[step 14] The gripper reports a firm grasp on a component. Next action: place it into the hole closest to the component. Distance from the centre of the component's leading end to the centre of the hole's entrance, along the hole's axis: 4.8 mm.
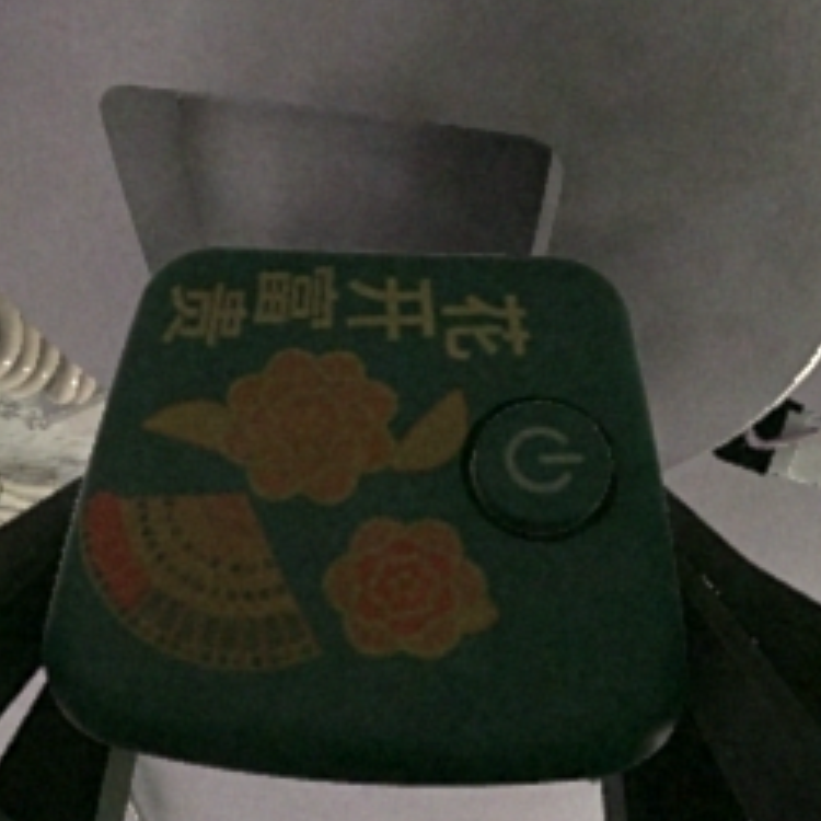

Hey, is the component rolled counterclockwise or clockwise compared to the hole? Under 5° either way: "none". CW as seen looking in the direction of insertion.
none
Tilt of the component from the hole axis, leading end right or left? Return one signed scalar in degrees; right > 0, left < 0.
-10.0
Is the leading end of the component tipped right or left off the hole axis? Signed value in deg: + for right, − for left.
-10.0
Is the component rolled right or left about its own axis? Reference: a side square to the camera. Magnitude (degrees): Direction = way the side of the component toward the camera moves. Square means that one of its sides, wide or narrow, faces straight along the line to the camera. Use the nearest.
2.0° left
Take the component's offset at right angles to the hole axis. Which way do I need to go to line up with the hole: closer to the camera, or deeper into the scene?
Closer to the camera.
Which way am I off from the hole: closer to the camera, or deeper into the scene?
Deeper into the scene.
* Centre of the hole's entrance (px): [322, 280]
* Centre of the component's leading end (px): [386, 366]
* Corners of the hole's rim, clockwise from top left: [91, 80], [570, 142], [501, 422], [178, 356]
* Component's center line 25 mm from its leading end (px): [377, 527]
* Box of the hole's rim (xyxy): [91, 80, 570, 422]
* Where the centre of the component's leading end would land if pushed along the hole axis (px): [393, 341]
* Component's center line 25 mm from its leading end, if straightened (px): [344, 520]
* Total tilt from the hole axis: 10.0°
